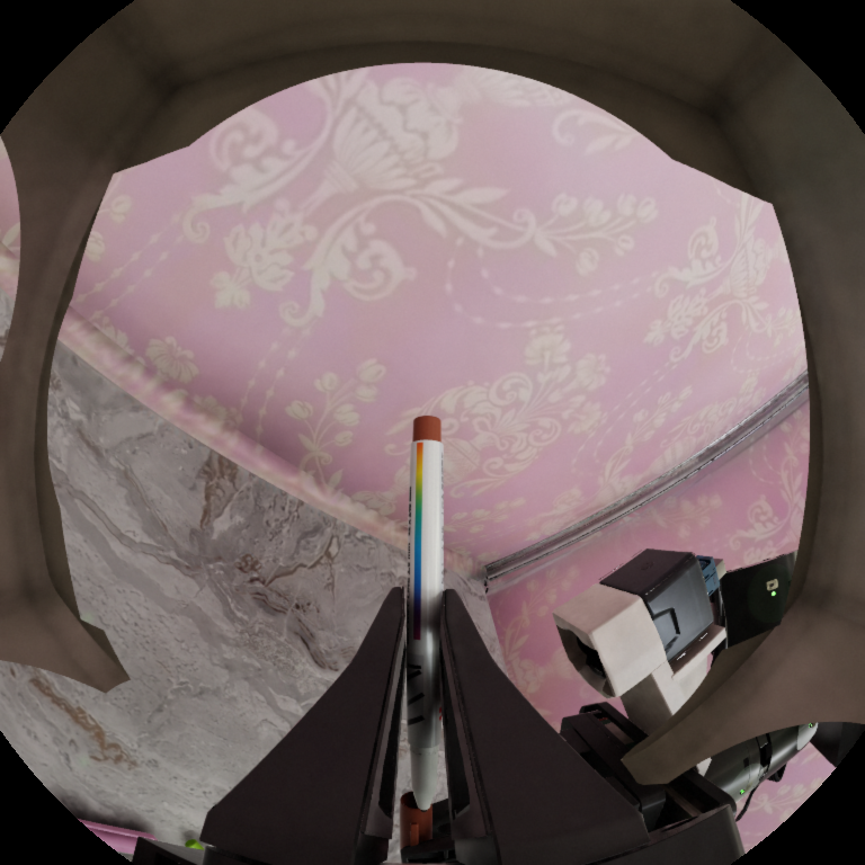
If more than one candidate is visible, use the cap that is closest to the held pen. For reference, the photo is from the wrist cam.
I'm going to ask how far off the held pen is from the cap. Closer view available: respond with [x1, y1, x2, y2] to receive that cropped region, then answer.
[350, 735, 480, 865]
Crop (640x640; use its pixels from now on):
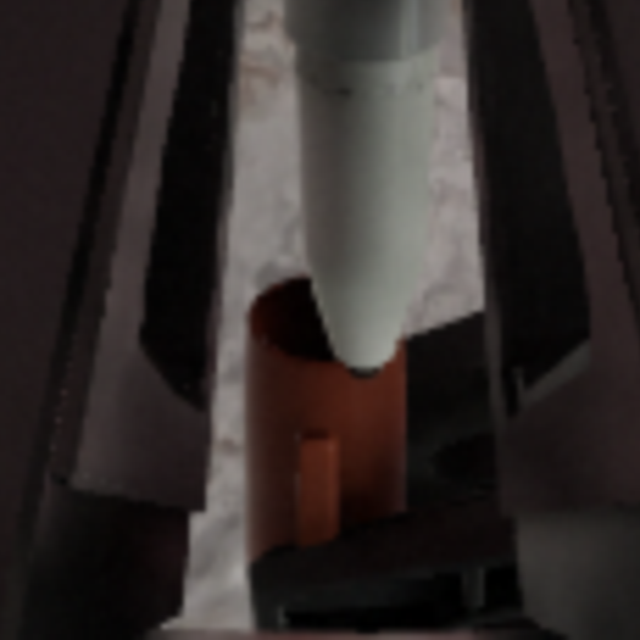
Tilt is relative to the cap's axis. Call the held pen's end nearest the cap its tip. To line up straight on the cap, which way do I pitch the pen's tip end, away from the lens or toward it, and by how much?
Away from the lens, 6°
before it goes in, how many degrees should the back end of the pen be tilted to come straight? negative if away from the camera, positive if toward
+6°
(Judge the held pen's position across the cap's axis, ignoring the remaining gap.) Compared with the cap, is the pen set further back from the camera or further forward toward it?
Further forward
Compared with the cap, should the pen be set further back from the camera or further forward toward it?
Further back
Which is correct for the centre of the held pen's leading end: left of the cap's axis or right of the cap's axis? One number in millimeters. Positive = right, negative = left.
+2.7
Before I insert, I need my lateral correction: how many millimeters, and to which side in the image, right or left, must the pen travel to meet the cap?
2.7 mm, left
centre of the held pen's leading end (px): (364, 377)
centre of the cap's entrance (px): (324, 318)
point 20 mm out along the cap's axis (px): (324, 131)
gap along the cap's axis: 2.9 mm
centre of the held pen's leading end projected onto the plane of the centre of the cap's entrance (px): (363, 402)
